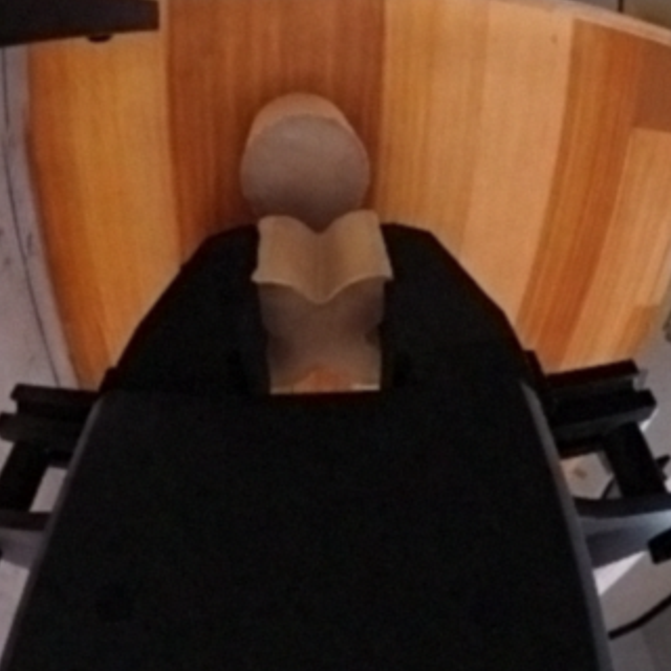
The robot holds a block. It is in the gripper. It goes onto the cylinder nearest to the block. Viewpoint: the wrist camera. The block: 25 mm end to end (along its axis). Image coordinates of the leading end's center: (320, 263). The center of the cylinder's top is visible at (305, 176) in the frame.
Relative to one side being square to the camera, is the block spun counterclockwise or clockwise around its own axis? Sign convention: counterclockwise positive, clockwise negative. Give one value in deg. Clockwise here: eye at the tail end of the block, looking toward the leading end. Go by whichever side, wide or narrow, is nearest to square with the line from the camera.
2
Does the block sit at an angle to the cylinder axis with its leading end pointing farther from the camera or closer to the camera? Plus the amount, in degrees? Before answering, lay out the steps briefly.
Leading end at (320, 263)
20 mm back along its center line: (320, 320)
If it were straight, that would be at (327, 317)
The difference has a component of 2.0 px farther from the camera
At about 4.49 px/mm, that's 2.0 / 4.49 = 0.4 mm
Its tail end leans asin(0.4 / 20) = 1° that way, so its leading end points closer to the camera
=> 1 deg closer
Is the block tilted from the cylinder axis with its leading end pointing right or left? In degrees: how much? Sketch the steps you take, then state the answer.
Leading end at (320, 263)
20 mm back along its center line: (320, 320)
If it were straight, that would be at (327, 317)
The difference has a component of 6.8 px left
At about 5.58 px/mm, that's 6.8 / 5.58 = 1.2 mm
Its tail end leans asin(1.2 / 20) = 3° that way, so its leading end points right
=> 3 deg right
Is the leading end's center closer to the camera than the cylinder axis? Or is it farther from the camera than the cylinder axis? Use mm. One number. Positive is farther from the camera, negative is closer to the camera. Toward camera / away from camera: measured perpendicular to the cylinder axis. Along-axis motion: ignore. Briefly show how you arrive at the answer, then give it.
Leading end at (320, 263), cylinder at (305, 176)
Gap along the axis ≈ 10.2 mm
Pushed straight on, it lands at (317, 242)
Its miss has a component of 67.0 px farther from the camera
Scale that way ≈ 4.05 px/mm
Offset = 67.0 / 4.05 = 16.5 mm
=> 16.5
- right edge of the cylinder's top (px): (369, 167)
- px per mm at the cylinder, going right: 4.5
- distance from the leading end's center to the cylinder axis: 16.5 mm
